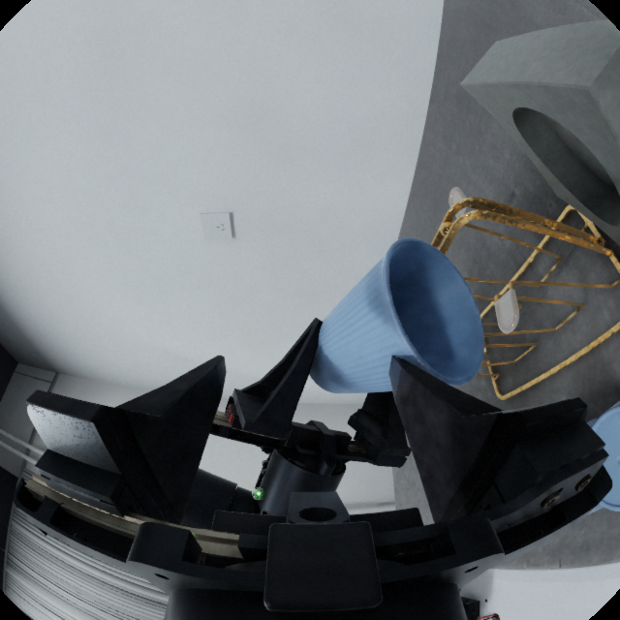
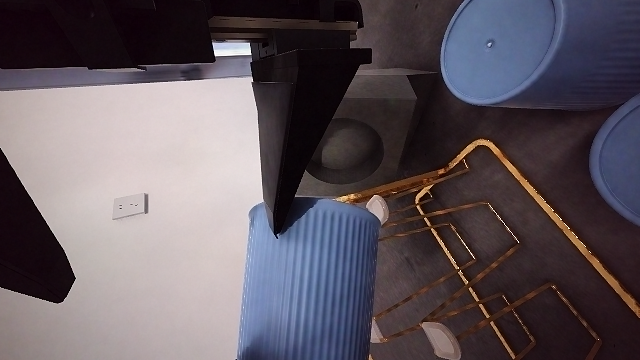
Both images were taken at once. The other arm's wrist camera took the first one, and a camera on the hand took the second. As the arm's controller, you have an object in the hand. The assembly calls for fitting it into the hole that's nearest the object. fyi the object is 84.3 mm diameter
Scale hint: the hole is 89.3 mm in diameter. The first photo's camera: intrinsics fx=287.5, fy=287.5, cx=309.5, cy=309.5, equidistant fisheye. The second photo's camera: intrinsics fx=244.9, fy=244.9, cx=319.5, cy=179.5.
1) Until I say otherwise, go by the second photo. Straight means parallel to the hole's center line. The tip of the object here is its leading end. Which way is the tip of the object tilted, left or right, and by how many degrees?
Right, 2 degrees
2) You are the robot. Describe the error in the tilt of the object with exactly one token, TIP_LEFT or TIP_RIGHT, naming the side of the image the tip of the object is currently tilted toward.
TIP_RIGHT
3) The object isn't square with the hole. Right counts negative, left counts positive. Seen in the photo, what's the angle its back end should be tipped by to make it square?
-2°
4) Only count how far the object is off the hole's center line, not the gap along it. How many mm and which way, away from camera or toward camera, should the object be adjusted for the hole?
32.7 mm away from the camera.
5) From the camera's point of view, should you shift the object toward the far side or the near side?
The far side
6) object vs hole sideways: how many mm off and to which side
19.4 mm, left
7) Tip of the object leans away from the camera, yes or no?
No
